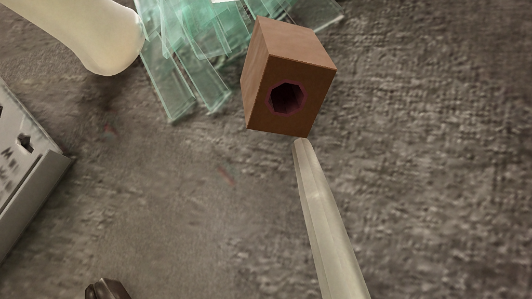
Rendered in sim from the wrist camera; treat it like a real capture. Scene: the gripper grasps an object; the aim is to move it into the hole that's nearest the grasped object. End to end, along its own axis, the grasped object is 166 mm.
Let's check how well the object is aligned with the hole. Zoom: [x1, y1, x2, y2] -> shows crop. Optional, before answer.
[180, 30, 380, 230]
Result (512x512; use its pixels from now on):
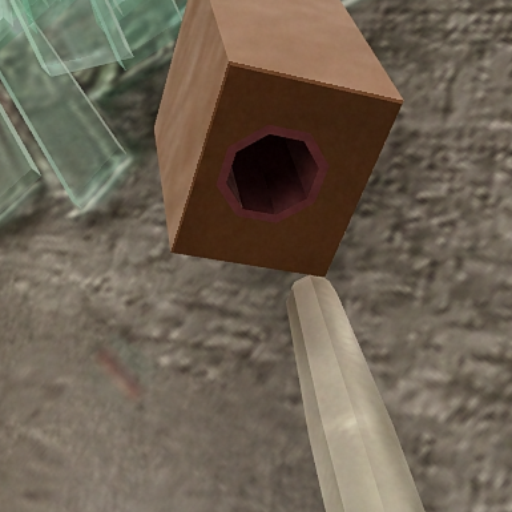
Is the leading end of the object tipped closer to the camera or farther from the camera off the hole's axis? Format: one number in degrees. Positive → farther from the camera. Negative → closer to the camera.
1
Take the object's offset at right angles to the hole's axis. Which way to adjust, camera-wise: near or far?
Near.
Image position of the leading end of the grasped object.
x=309, y=291
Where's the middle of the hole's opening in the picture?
x=272, y=175
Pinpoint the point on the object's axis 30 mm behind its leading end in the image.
x=355, y=448
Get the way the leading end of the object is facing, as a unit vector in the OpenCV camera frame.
[-0.10, -0.63, 0.77]
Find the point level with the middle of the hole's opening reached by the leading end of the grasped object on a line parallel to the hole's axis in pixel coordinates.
x=276, y=188
